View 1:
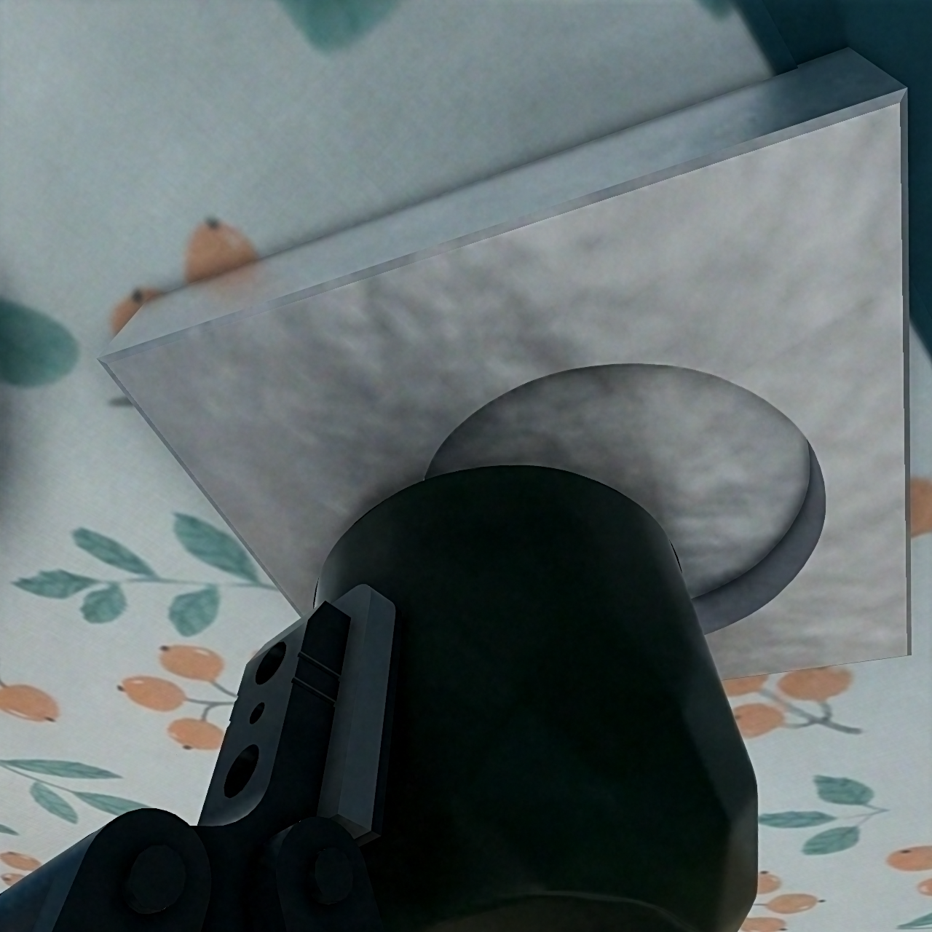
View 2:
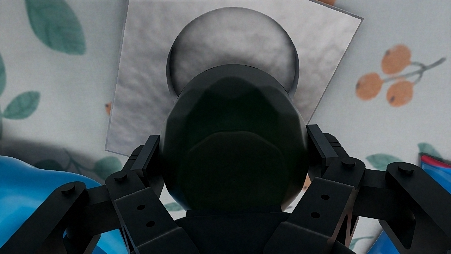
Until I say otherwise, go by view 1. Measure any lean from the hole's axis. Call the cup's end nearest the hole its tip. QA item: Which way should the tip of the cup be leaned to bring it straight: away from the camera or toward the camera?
The tip should be leaned 7° toward the camera.

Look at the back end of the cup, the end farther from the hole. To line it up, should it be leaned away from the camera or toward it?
Away

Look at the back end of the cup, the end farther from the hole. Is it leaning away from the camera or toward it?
Toward it

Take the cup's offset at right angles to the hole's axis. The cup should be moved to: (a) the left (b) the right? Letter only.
b

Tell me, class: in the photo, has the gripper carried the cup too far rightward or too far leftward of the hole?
It has carried it too far leftward.

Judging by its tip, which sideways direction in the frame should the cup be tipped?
Right

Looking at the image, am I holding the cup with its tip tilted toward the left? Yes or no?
Yes

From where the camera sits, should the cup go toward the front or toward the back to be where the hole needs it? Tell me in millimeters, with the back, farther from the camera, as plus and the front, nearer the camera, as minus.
-17 mm

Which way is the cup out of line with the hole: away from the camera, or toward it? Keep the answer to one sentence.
It is out of line away from the camera.

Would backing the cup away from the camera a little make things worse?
Yes
